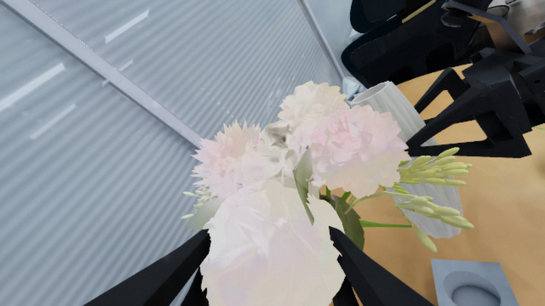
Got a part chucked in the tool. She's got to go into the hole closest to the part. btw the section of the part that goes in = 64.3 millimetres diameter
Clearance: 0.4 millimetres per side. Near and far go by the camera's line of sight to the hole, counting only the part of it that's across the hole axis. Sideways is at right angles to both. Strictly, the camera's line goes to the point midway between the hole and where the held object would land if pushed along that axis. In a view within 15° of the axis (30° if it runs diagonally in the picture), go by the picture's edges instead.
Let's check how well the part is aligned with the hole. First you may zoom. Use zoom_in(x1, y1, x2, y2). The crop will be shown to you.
zoom_in(255, 16, 545, 306)
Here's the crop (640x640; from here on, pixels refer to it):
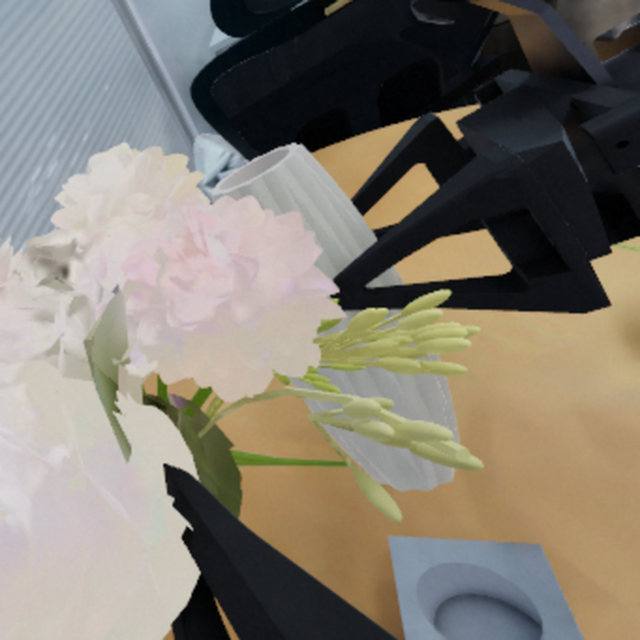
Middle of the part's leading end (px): (406, 458)
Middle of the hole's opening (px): (473, 605)
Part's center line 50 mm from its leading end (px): (376, 401)
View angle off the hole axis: 31°
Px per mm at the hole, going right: 1.8
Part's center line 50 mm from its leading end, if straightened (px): (376, 401)
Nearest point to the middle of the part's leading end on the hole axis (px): (392, 457)
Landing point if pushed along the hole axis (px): (488, 610)
